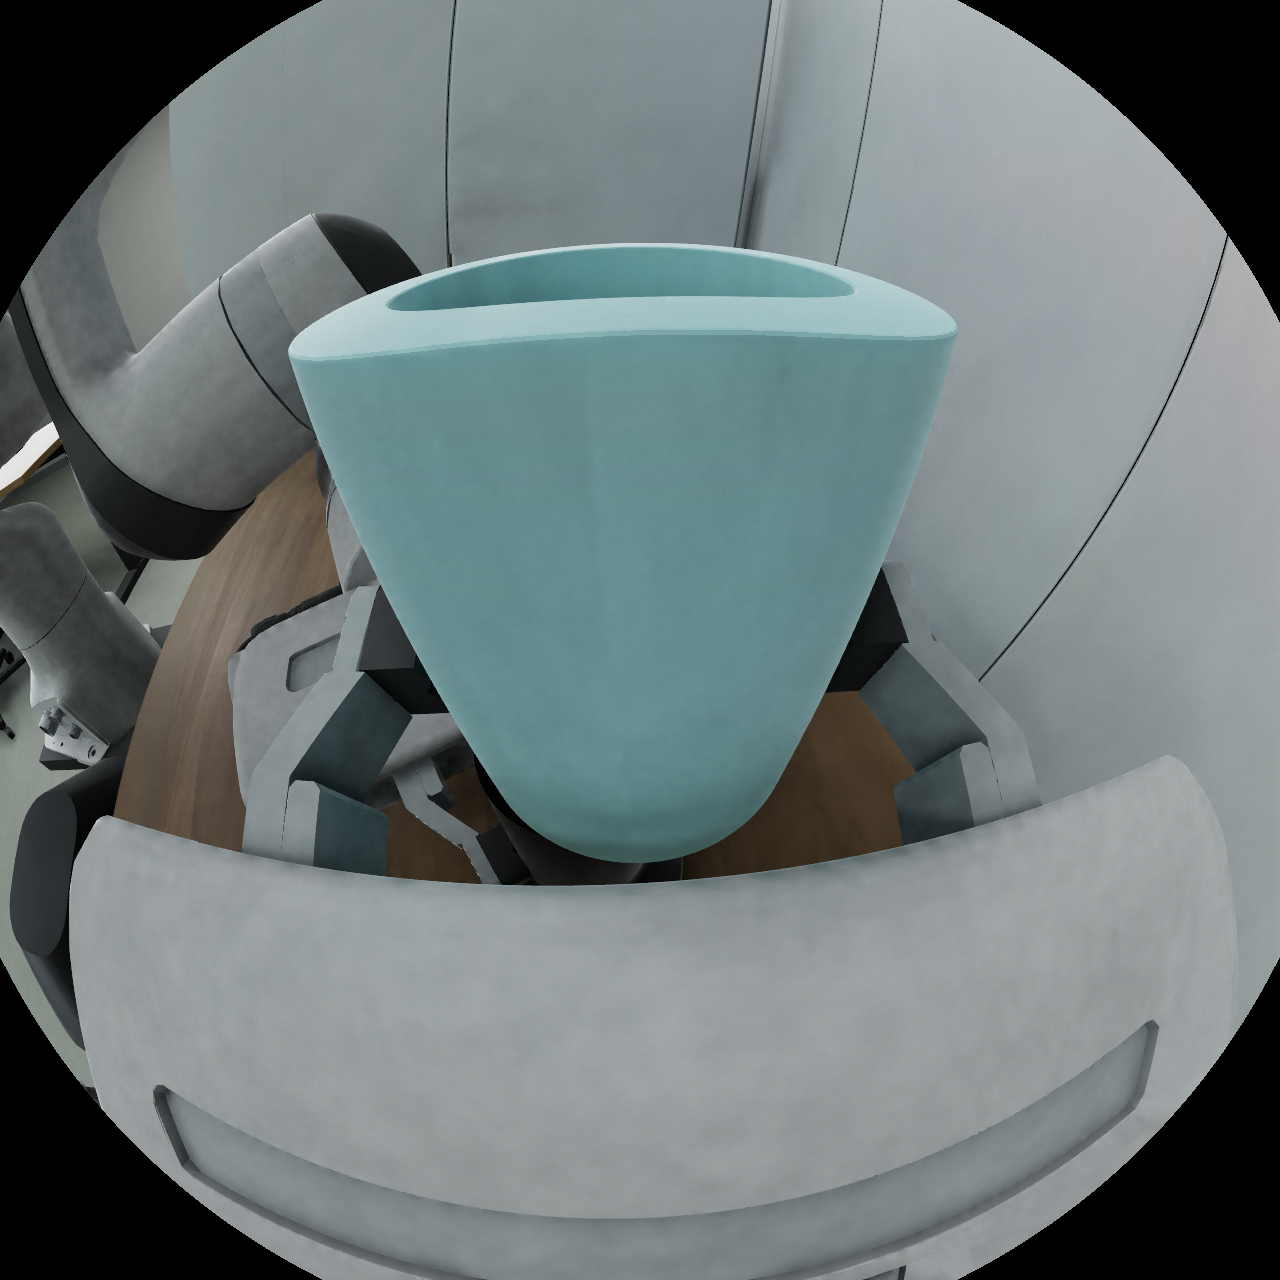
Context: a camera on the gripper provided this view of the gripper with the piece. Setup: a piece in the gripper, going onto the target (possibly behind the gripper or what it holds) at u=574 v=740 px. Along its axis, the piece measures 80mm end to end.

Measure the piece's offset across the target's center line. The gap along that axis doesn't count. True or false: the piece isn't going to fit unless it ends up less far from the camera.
True
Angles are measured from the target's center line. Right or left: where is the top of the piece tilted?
left
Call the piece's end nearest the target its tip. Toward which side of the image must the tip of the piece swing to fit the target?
Left
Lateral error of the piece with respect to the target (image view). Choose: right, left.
Right
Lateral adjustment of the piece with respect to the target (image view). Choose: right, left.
Left
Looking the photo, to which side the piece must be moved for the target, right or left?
Left
